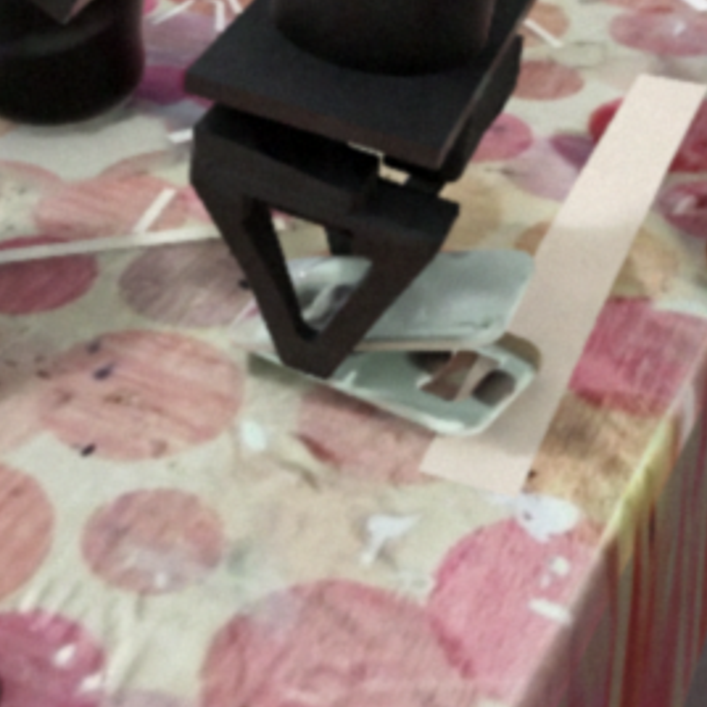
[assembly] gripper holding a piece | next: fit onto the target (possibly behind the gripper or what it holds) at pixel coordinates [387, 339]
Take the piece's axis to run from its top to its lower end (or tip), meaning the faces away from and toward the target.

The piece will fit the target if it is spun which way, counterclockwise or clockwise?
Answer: clockwise
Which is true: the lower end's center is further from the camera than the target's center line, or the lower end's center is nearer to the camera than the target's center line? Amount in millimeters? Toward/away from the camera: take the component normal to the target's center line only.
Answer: 5.3 mm nearer
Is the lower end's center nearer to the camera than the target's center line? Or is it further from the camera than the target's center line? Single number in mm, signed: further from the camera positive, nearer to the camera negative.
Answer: -5.3
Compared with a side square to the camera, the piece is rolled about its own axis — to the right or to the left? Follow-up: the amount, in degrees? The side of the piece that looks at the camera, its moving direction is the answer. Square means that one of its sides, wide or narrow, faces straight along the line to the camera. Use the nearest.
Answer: 27.1° left
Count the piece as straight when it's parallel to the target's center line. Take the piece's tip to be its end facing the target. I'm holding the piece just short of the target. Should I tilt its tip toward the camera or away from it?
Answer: Away from the camera.
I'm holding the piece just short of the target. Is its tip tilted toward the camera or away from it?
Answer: Toward the camera.
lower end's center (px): x=381, y=306
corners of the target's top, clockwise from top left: x=223, y=331, x=316, y=257, x=555, y=347, x=471, y=437
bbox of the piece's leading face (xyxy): [220, 259, 543, 353]
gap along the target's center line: 15.0 mm
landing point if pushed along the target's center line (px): x=381, y=349
